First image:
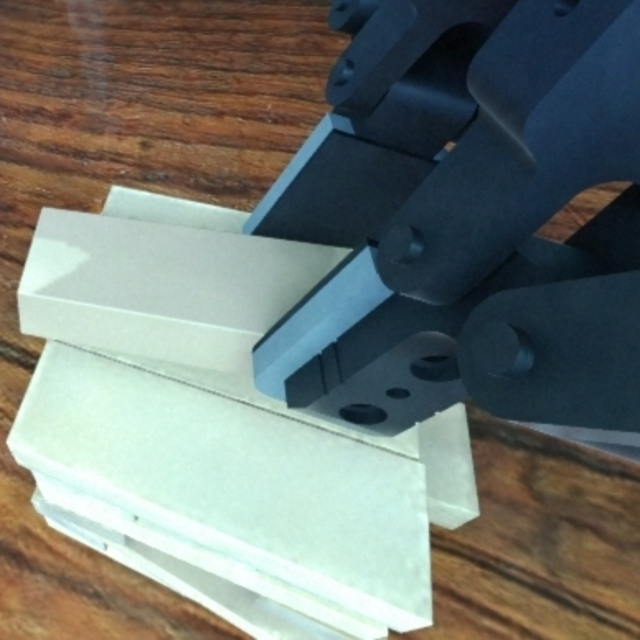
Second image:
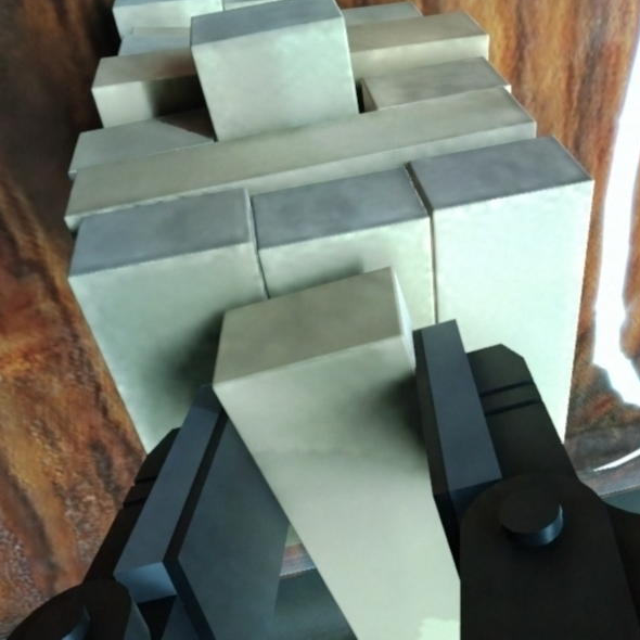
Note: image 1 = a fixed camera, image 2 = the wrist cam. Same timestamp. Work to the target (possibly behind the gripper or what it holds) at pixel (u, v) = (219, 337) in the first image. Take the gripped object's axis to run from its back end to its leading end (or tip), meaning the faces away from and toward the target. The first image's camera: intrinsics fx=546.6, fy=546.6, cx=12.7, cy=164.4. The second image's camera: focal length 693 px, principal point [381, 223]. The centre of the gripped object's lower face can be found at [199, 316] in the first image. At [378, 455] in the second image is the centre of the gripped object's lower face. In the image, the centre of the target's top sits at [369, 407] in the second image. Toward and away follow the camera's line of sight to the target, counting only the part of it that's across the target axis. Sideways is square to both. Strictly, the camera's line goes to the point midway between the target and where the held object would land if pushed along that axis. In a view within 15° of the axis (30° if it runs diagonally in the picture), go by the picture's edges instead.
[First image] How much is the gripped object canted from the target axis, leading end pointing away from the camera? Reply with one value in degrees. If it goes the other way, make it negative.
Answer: -7
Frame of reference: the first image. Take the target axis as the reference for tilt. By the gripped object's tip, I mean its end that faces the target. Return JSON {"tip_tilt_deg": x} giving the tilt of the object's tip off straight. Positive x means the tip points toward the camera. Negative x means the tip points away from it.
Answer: {"tip_tilt_deg": 7}
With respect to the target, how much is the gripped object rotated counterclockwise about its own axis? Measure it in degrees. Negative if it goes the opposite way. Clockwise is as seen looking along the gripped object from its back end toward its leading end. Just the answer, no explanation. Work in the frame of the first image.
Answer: 10
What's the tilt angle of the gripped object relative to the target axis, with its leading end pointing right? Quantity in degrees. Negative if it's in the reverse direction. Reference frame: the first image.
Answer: -4
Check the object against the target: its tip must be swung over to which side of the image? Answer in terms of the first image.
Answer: Right
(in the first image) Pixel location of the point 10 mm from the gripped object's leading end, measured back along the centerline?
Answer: [207, 288]
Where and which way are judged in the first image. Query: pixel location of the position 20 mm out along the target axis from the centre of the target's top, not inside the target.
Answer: [229, 289]
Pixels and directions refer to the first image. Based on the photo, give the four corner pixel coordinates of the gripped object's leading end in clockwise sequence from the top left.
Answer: [43, 248], [377, 299], [408, 407], [20, 333]
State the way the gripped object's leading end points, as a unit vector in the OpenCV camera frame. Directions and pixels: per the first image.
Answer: [0.06, 0.76, 0.65]
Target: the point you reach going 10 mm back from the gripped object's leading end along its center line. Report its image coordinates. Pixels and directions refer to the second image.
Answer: [383, 508]
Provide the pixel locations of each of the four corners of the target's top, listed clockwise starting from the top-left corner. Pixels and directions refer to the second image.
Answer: [253, 250], [432, 215], [446, 513], [324, 543]
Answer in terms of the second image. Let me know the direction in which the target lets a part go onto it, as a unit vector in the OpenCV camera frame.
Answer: [-0.21, -0.56, 0.80]
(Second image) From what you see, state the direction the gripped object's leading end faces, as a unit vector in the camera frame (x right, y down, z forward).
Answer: [-0.08, -0.53, 0.85]
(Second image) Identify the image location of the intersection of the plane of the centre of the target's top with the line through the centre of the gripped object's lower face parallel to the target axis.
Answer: [371, 425]
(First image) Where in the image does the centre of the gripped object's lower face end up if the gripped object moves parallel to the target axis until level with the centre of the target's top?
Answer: [197, 330]
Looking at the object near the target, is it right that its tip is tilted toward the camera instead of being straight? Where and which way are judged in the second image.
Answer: No
